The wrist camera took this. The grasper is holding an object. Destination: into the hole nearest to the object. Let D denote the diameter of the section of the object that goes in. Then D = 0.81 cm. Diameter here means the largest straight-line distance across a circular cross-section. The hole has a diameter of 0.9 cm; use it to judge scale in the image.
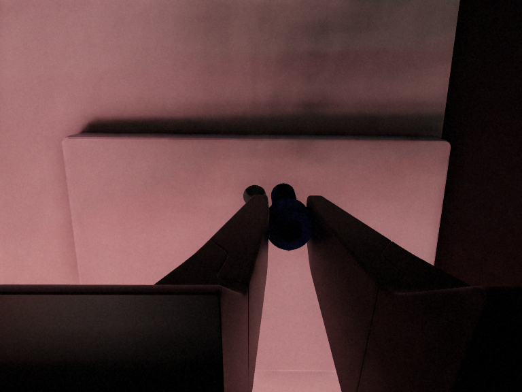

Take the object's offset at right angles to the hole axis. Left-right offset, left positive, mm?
-10 mm

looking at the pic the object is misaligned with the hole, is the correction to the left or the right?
to the left

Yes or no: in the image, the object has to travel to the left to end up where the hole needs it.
Yes

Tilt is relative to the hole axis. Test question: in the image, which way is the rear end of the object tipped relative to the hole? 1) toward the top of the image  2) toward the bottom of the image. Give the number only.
2

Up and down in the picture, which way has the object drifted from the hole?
Up
